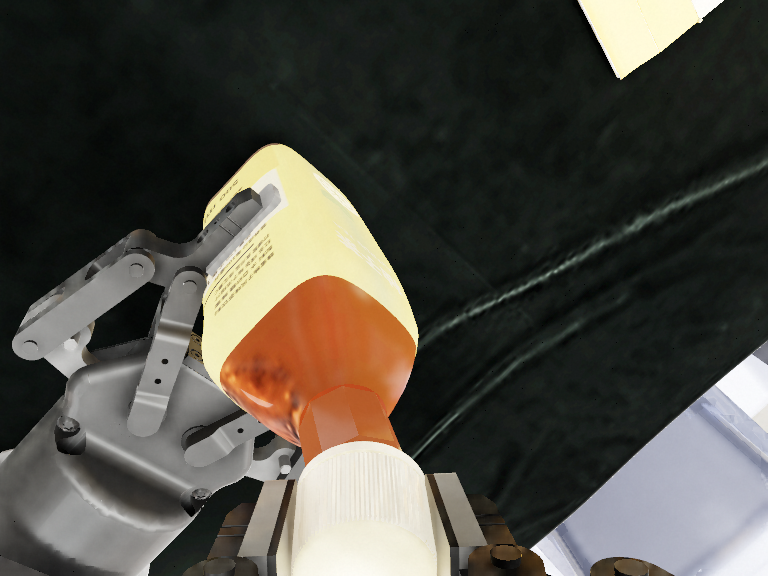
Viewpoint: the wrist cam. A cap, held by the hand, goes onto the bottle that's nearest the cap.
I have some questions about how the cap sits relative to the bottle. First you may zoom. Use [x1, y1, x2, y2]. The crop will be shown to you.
[240, 346, 470, 576]
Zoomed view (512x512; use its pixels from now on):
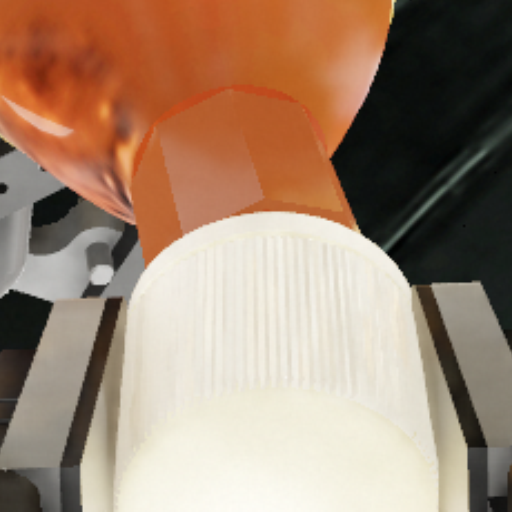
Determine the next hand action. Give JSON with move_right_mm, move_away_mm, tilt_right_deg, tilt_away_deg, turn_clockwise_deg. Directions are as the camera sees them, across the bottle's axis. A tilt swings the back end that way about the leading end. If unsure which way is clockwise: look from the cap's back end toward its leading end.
{"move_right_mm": 0.5, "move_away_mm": 0.5, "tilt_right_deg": 11, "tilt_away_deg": 5, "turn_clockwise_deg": 0}
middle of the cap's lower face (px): (274, 327)
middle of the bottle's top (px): (267, 289)
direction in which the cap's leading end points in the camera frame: [-0.05, -0.39, 0.92]
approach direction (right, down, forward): [-0.25, -0.42, 0.87]
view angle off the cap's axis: 40.3 degrees
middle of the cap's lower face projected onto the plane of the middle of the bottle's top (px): (261, 287)
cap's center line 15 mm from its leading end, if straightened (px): (308, 434)
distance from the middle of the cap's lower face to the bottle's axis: 0.7 mm
